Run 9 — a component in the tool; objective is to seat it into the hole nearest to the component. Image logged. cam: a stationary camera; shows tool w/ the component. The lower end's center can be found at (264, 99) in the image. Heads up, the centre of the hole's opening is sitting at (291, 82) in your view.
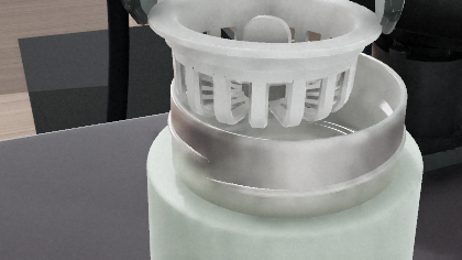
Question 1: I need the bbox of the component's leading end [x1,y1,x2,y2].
[182, 71, 344, 134]

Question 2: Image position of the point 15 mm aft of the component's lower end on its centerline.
(267, 24)

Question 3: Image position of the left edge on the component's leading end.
(182, 97)

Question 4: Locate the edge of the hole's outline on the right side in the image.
(401, 85)

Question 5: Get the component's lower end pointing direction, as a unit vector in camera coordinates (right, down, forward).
[-0.08, 0.96, 0.27]

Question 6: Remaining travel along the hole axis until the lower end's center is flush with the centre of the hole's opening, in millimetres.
3.5 mm

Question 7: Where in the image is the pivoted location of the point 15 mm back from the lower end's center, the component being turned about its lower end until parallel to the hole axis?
(266, 26)

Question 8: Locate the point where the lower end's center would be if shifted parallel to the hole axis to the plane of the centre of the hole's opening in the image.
(264, 115)

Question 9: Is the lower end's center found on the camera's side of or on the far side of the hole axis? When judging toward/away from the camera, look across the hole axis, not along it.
Camera's side

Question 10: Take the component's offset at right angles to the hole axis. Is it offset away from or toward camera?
Toward

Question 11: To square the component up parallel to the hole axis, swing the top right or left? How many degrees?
Left, 1 deg

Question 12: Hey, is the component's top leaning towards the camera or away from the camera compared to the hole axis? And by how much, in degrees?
Away, 4 deg

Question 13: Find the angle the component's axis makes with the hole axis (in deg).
4 deg
